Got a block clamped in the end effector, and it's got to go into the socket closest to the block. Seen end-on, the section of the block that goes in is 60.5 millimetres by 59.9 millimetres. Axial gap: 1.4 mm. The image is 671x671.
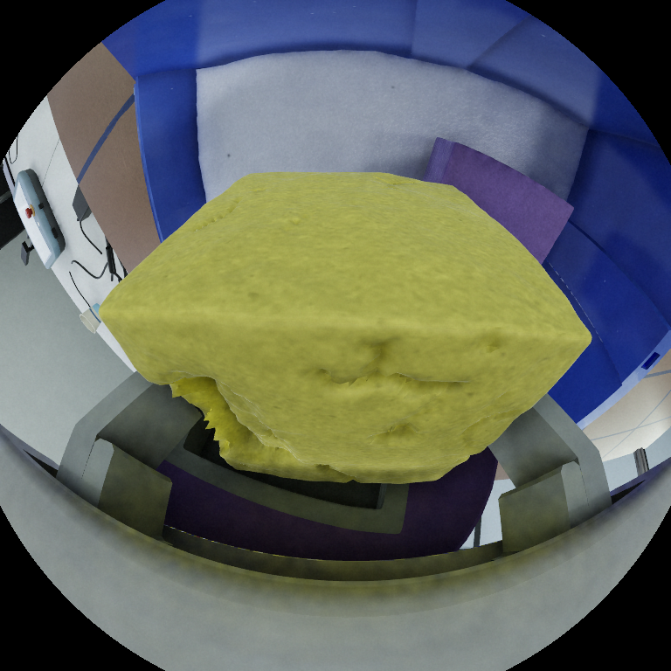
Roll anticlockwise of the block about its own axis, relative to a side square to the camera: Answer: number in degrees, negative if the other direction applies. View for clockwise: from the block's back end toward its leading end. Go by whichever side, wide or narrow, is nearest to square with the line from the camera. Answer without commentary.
1
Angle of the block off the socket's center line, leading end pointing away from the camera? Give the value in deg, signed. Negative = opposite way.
0
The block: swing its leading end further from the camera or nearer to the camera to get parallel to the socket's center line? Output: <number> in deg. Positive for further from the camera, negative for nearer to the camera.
0
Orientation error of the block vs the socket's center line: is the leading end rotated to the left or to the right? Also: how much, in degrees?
0°
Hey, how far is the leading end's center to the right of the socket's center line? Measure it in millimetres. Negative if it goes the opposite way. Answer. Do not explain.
12.9
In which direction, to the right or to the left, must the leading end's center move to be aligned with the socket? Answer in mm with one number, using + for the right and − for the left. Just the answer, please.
-12.9
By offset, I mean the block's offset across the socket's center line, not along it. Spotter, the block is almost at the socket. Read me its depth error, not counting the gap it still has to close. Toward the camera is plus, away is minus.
+2.1 mm
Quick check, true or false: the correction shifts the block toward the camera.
False
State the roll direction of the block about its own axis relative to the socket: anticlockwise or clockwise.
Anticlockwise
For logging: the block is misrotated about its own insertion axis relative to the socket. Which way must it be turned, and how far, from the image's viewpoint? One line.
clockwise 10 degrees
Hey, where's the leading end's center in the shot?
(340, 394)
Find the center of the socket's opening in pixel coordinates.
(302, 393)
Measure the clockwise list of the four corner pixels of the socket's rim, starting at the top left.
(257, 315), (403, 341), (382, 511), (180, 448)
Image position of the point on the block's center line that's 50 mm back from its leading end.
(350, 260)
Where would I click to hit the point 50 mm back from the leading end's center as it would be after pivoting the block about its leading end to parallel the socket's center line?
(348, 259)
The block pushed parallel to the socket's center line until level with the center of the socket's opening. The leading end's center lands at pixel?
(340, 397)
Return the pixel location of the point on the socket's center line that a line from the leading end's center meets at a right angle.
(301, 391)
